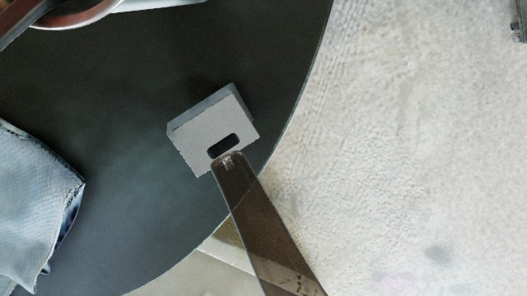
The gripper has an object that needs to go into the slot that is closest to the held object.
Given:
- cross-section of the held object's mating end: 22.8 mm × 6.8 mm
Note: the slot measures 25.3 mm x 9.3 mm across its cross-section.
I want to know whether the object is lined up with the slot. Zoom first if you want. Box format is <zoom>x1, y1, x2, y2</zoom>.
<zoom>160, 80, 260, 180</zoom>
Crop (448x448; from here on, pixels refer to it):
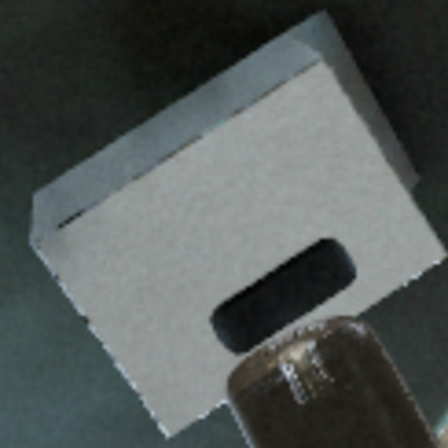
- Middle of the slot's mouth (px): (283, 296)
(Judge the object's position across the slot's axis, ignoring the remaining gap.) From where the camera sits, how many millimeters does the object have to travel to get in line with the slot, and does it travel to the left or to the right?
2.7 mm, to the right
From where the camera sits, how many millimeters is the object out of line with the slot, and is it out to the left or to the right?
2.7 mm, to the left
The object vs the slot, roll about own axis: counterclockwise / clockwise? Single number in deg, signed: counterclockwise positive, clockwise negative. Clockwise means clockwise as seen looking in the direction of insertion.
-7
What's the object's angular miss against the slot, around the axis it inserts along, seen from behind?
7 degrees clockwise
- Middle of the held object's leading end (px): (291, 350)
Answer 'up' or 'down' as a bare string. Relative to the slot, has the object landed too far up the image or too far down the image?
down
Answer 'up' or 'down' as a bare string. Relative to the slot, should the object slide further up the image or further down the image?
up
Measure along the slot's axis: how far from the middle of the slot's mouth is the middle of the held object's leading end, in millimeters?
Can't tell exactly from nearly end-on: roughly 25 to 56 mm. A side view would settle it.
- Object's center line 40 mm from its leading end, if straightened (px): (331, 424)
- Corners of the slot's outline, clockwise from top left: (202, 315), (334, 229), (364, 276), (233, 361)
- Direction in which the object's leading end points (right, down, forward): [-0.25, -0.28, 0.93]
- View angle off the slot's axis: 14°
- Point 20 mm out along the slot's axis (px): (299, 323)
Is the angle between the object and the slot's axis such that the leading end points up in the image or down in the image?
Up
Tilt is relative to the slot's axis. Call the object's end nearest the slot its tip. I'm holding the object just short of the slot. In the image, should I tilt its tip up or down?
Down
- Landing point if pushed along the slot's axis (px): (267, 304)
